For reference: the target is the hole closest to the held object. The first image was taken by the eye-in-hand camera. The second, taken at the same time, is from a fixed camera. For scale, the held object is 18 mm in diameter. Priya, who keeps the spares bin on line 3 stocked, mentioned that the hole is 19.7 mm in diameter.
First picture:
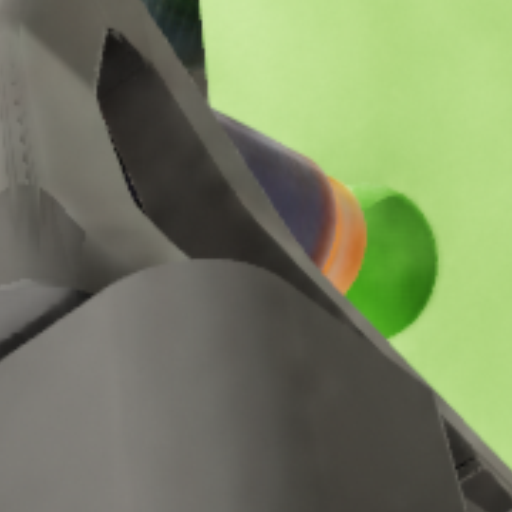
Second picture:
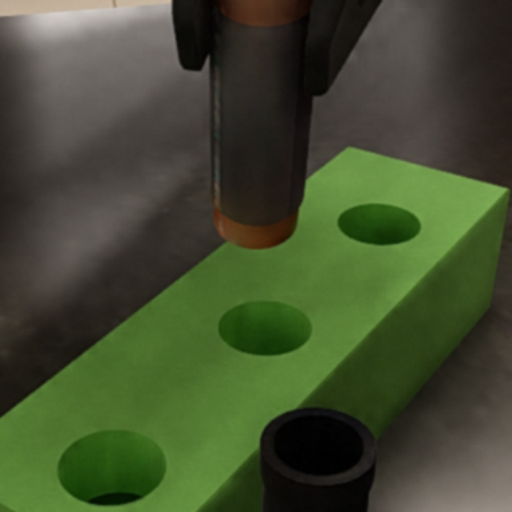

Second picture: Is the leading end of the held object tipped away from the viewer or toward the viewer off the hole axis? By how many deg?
Away, 15 degrees
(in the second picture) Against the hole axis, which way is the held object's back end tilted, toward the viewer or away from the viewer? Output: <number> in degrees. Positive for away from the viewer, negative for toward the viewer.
-15
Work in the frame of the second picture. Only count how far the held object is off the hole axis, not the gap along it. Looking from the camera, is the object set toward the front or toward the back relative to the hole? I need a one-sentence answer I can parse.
It is set toward the back.
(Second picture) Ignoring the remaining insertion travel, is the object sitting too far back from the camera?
Yes.
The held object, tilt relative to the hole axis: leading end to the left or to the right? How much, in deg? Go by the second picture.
Left, 1 degree
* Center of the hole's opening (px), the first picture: (363,262)
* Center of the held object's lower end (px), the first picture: (305,247)
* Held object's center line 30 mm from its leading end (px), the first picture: (144,176)
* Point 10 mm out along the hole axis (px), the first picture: (334,259)
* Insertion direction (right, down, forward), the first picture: [0.33, 0.26, 0.91]
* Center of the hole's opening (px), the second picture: (264,327)
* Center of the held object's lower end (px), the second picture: (255,221)
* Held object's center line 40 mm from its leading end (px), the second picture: (262,52)
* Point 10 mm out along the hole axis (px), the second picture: (265,287)
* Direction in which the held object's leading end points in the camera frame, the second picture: [0.06, 0.64, 0.77]
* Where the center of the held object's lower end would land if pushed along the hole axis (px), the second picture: (253,324)
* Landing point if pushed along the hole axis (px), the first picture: (382,257)
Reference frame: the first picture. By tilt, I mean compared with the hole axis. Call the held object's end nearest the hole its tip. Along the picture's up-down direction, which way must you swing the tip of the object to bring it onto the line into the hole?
Upward
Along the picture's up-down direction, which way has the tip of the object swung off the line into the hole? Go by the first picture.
Downward
